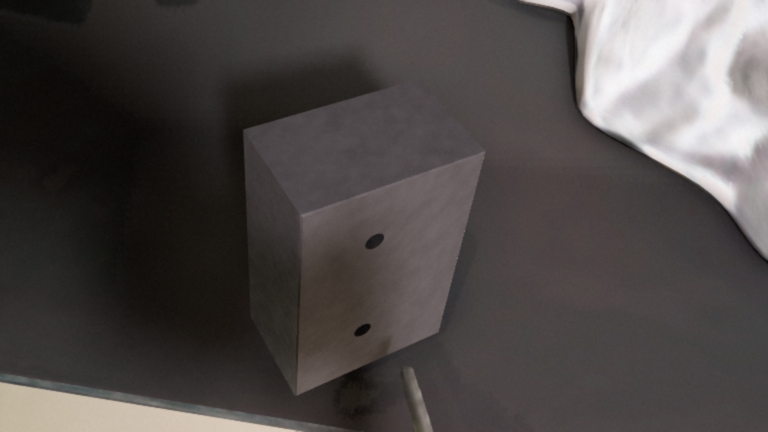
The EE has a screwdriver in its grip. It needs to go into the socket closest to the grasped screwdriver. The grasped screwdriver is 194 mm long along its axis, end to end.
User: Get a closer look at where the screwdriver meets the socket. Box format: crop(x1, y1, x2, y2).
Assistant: crop(310, 272, 470, 432)
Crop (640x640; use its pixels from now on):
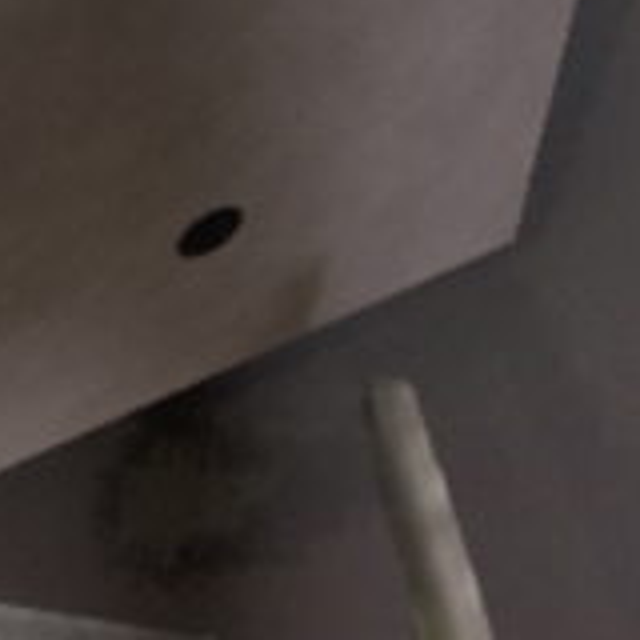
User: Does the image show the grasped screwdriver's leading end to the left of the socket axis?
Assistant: no
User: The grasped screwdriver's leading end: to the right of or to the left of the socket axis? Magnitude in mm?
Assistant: 4 mm right
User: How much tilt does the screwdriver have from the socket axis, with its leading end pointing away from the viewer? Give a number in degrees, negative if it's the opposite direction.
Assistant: +24.0
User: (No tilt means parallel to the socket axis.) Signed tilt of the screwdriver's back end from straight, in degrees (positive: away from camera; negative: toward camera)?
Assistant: -24.0°
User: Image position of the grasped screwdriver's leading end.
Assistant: (382, 391)
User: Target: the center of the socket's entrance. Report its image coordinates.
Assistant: (210, 232)
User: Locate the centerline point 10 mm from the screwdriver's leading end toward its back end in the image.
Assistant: (411, 487)
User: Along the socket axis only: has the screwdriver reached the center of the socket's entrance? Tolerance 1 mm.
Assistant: no
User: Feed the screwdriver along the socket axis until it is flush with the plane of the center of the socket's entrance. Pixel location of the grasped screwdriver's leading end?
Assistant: (257, 205)
